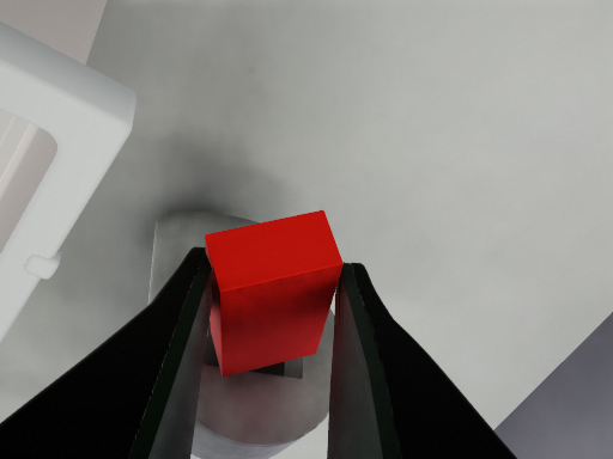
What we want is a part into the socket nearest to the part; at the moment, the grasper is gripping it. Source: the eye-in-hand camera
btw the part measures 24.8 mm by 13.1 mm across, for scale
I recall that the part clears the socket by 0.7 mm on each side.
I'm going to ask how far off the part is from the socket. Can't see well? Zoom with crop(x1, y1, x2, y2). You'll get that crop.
crop(120, 109, 470, 459)
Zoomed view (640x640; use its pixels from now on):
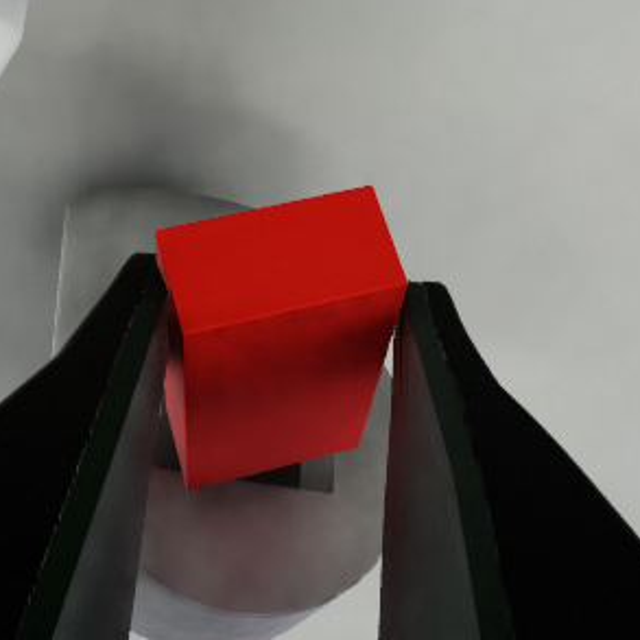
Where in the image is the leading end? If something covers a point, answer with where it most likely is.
[262, 426]
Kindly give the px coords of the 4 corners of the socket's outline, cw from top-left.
[164, 371], [335, 400], [333, 494], [155, 468]
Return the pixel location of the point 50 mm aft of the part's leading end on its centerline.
[281, 257]
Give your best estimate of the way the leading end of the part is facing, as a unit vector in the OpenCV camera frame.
[-0.09, 0.50, 0.86]
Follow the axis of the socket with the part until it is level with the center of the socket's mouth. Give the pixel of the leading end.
[252, 437]
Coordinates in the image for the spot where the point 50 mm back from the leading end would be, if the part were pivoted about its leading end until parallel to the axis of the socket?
[400, 267]
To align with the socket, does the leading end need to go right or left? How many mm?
Left, 0.6 mm
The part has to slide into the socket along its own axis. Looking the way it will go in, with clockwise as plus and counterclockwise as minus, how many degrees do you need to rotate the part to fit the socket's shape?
+18°
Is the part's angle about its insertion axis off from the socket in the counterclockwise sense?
Yes.
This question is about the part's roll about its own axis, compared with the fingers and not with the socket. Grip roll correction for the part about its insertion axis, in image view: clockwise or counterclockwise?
clockwise
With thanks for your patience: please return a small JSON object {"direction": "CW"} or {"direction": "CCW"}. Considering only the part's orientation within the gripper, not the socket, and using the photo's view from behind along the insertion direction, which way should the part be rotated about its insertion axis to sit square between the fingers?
{"direction": "CW"}
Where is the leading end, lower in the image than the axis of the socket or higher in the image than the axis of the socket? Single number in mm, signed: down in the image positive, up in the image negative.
0.6
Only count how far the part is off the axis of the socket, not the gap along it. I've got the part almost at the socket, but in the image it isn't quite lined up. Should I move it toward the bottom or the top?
top
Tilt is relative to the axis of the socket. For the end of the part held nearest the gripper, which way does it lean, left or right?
left
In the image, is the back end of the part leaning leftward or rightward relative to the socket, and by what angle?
Leftward, 15°
